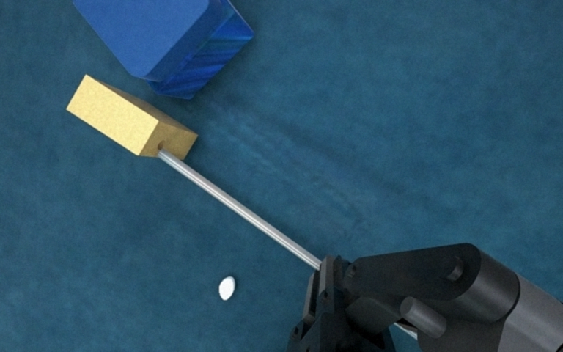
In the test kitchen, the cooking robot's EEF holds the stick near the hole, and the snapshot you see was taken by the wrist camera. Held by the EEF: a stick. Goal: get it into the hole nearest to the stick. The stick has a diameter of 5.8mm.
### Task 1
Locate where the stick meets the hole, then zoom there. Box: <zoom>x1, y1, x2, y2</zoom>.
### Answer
<zoom>120, 110, 220, 210</zoom>
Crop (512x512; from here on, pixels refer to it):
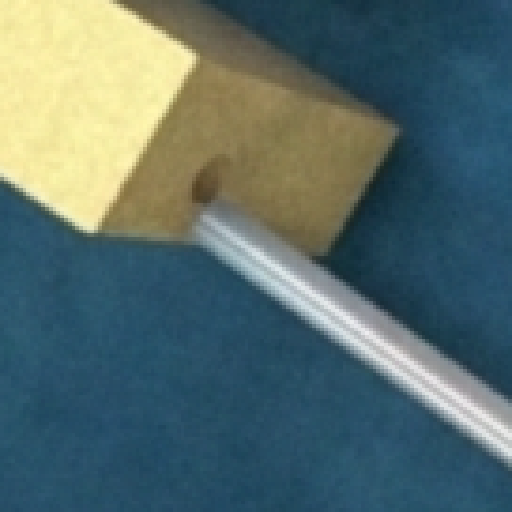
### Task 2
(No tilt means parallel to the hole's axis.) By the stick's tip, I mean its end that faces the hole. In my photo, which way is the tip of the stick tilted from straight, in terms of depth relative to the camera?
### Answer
Away from the camera
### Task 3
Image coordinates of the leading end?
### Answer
(206, 216)
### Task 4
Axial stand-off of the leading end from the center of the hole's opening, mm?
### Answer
2 mm
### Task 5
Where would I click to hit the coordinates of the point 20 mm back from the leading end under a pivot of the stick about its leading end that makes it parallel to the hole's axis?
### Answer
(348, 308)
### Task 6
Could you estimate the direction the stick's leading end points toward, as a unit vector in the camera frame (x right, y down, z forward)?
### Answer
[-0.82, -0.56, 0.12]
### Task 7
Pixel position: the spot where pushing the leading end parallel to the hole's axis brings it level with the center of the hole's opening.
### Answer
(192, 207)
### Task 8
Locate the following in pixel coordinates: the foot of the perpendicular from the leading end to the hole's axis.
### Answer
(225, 187)
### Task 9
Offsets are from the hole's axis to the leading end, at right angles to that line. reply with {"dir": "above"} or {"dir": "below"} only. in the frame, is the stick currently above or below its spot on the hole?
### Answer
{"dir": "below"}
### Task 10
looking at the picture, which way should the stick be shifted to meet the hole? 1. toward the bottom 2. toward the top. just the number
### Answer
2
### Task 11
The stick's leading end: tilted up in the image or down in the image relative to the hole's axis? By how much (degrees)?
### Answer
3 degrees up
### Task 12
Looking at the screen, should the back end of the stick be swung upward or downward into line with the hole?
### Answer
upward
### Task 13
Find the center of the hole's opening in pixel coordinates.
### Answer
(211, 178)
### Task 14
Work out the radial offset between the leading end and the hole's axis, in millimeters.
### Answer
4
